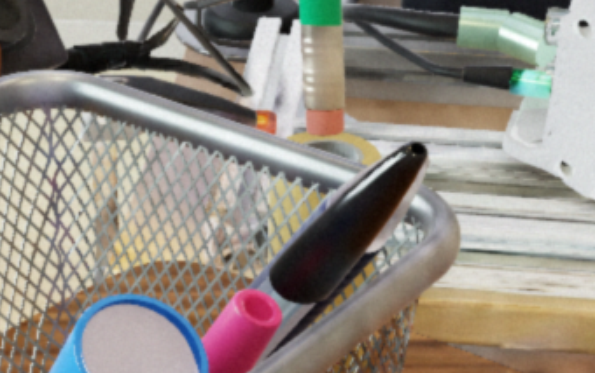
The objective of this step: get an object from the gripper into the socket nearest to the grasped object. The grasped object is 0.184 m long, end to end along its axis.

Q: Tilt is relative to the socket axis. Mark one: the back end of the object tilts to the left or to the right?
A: left
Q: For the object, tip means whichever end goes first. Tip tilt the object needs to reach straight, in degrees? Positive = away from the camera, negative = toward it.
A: +13°
